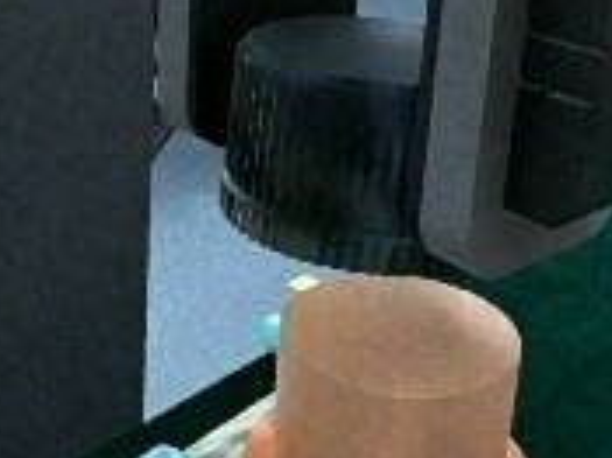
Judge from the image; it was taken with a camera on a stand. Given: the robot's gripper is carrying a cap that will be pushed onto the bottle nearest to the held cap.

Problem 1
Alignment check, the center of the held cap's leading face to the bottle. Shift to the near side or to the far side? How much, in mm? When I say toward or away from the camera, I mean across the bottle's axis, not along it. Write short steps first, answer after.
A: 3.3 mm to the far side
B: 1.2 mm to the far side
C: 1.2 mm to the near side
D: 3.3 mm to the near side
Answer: Lower end at (369, 211), bottle at (399, 329)
Gap along the axis ≈ 12.0 mm
Pushed straight on, it lands at (359, 318)
Its miss has a component of 6.0 px to the far side
Scale that way ≈ 4.84 px/mm
Offset = 6.0 / 4.84 = 1.2 mm
So: C

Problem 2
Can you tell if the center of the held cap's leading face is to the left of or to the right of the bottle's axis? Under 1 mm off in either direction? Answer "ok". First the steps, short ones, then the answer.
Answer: Lower end at (369, 211), bottle at (399, 329)
Gap along the axis ≈ 12.0 mm
Pushed straight on, it lands at (359, 318)
Its miss has a component of 41.3 px left
Scale that way ≈ 9.77 px/mm
Offset = 41.3 / 9.77 = 4.2 mm
So: left
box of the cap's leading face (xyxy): [219, 159, 518, 277]
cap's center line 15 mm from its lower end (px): (385, 66)
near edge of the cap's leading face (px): (359, 274)
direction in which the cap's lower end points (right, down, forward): [-0.10, 0.96, 0.25]
